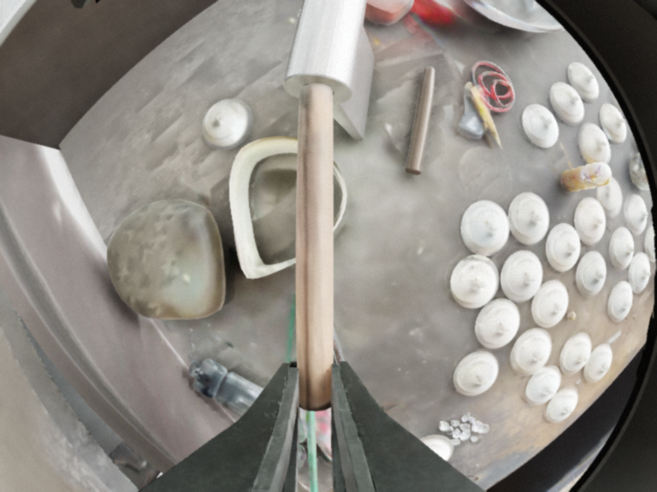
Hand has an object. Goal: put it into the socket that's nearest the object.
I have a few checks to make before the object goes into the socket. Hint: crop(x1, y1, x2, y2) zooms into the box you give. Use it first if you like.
crop(230, 40, 400, 210)
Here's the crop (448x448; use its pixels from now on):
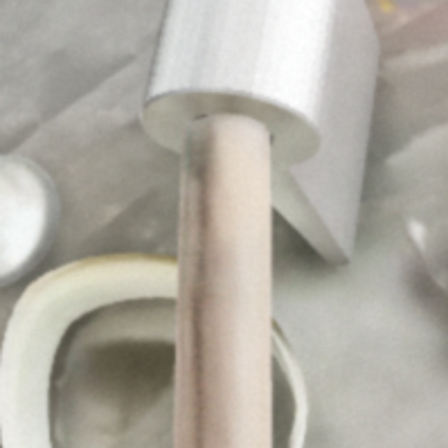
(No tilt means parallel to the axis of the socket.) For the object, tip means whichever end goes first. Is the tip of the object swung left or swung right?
It's swung left.
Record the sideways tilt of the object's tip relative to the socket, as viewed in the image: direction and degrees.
Left, 7.9°
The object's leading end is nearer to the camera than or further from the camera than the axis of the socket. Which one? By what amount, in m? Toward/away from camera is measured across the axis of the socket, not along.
nearer, 0.0077 m
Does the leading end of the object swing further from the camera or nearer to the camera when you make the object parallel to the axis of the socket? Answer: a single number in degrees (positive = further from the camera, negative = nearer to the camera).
-7.0
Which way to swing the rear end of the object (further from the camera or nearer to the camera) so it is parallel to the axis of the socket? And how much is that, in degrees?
further, 7.0°
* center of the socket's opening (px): (229, 133)
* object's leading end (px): (225, 136)
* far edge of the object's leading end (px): (222, 157)
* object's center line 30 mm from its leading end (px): (222, 361)
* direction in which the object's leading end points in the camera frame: [0.00, -1.00, 0.05]
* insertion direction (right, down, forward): [0.15, -0.99, -0.05]
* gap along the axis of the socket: 0.0040 m
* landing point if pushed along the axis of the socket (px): (230, 109)
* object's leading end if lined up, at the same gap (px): (225, 159)
